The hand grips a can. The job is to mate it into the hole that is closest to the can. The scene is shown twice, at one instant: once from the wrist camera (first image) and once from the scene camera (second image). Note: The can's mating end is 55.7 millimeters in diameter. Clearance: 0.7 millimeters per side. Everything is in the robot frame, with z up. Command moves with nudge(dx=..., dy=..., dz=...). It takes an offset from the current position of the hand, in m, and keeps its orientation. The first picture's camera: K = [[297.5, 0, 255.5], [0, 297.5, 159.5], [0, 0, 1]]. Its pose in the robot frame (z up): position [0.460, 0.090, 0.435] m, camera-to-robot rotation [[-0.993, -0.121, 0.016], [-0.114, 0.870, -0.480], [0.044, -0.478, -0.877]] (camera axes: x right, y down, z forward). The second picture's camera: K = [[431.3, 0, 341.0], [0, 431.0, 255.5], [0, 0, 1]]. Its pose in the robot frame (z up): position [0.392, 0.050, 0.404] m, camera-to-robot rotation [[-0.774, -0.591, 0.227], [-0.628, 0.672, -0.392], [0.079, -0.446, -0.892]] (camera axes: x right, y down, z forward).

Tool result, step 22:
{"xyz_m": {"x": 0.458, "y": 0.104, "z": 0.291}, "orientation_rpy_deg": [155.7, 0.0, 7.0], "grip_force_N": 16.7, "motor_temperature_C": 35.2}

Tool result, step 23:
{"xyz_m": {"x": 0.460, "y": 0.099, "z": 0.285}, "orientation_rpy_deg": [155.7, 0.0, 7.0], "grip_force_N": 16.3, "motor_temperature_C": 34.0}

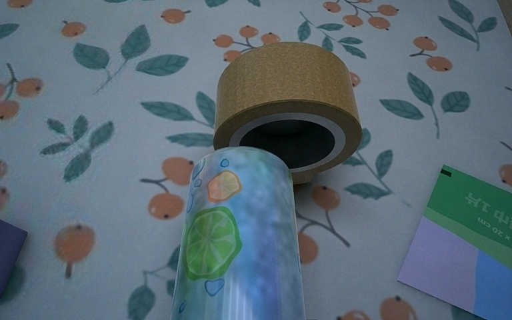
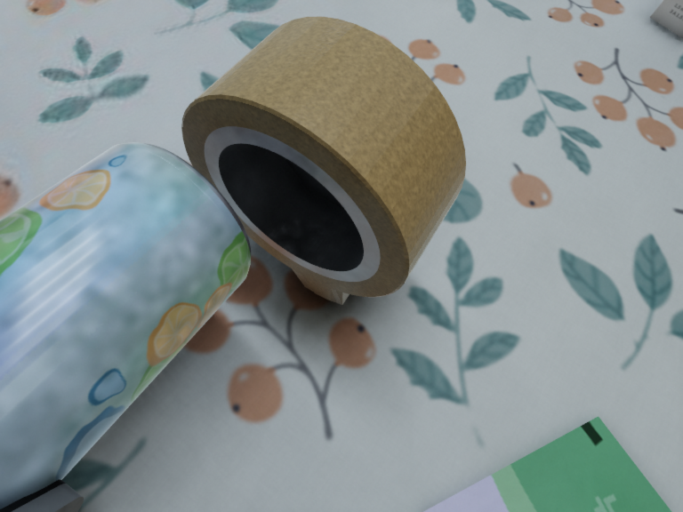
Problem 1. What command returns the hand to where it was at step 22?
nudge(dx=-0.002, dy=0.005, dz=0.006)
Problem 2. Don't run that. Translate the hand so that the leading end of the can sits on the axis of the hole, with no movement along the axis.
nudge(dx=-0.026, dy=-0.003, dz=-0.001)
